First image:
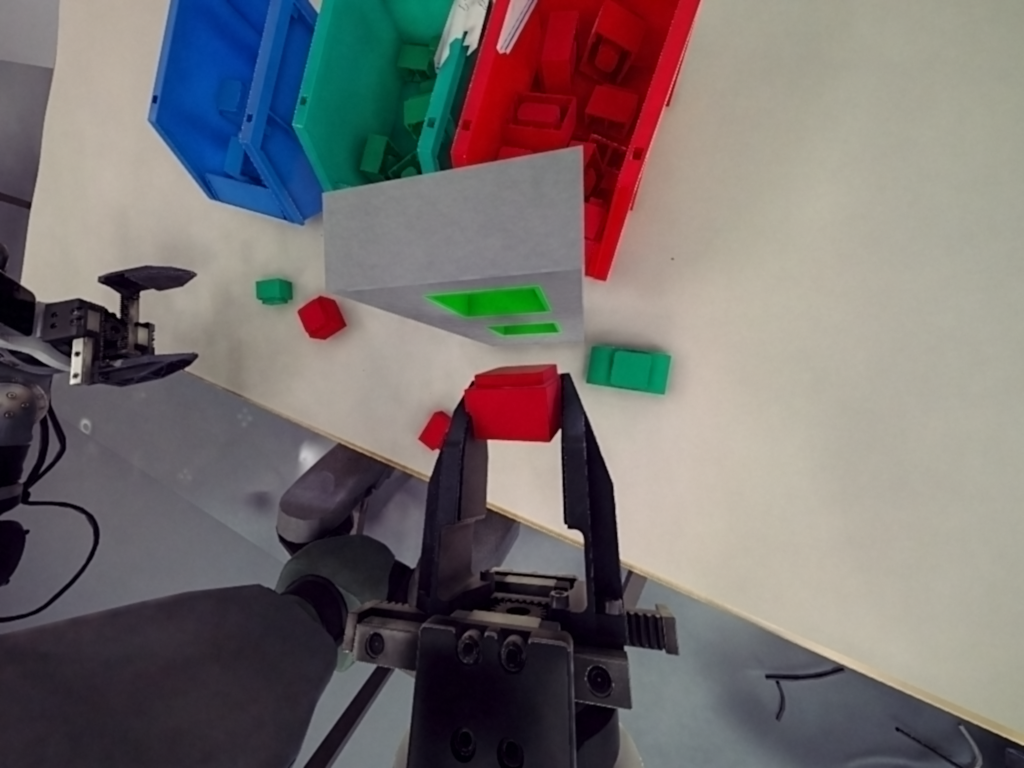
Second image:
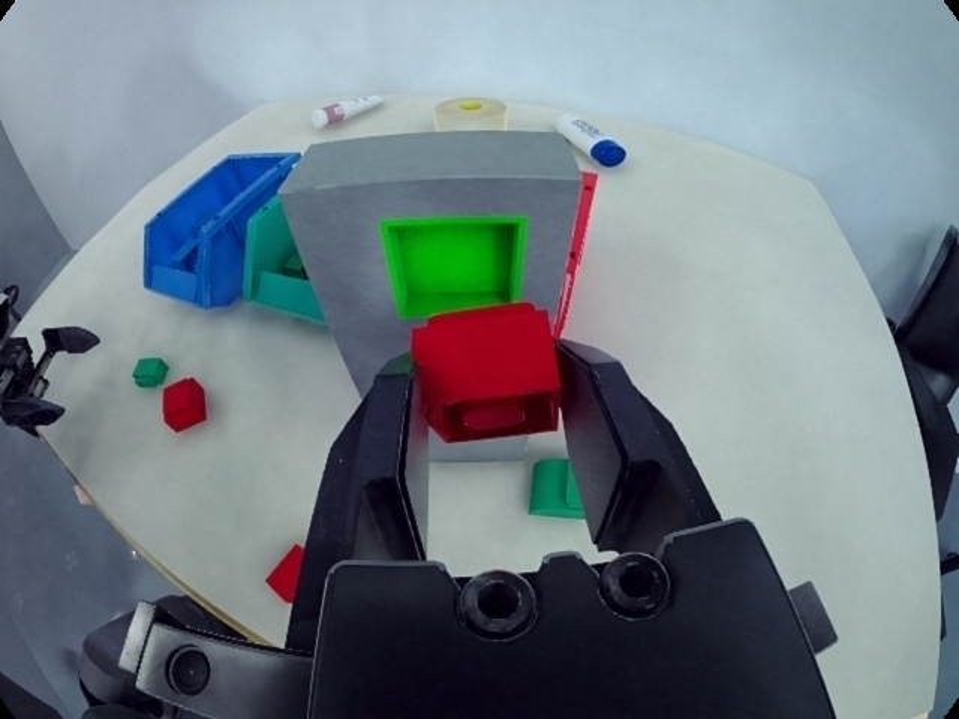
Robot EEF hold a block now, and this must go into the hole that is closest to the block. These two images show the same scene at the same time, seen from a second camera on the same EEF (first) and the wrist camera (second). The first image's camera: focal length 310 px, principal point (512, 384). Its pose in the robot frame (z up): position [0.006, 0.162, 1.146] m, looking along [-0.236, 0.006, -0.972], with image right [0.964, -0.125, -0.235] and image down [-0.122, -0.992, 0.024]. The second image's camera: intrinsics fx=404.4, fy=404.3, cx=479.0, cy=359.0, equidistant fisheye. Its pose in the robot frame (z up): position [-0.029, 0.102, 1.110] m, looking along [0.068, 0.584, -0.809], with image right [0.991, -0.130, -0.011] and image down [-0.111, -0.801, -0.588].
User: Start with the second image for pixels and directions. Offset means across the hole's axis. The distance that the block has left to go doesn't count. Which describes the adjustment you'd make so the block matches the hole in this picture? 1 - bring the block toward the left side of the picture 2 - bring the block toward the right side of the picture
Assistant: 1
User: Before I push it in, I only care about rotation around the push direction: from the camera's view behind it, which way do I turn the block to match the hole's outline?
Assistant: Clockwise
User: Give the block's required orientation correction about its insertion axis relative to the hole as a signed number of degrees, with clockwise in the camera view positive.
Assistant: 10°
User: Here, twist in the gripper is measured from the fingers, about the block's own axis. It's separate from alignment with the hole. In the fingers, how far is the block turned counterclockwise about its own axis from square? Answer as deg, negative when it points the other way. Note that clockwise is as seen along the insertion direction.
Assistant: 9
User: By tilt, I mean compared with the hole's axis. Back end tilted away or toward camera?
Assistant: away
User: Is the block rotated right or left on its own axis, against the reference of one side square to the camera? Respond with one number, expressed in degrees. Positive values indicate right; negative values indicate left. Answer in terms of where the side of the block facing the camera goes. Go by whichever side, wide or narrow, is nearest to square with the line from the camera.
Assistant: -6
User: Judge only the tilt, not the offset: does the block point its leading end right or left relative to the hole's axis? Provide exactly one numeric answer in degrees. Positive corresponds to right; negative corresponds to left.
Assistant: -3
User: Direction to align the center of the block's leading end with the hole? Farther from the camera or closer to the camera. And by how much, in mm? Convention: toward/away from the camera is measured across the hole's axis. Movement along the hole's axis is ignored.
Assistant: Farther, 0.8 mm
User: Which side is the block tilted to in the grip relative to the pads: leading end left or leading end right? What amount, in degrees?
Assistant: 0°
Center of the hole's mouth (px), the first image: (495, 304)
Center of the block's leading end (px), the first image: (517, 369)
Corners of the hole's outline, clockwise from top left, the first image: (430, 296), (533, 288), (546, 311), (468, 316)
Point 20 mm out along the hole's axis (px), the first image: (496, 356)
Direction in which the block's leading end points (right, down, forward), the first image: [-0.10, -0.98, -0.16]
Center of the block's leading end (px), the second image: (486, 334)
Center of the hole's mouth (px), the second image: (455, 272)
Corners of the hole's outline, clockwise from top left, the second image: (387, 226), (519, 222), (512, 312), (404, 314)
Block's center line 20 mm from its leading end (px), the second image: (492, 407)
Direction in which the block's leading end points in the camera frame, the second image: [-0.06, -0.89, 0.46]
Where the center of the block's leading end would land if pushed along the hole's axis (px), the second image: (483, 270)
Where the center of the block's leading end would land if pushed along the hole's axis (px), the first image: (515, 302)
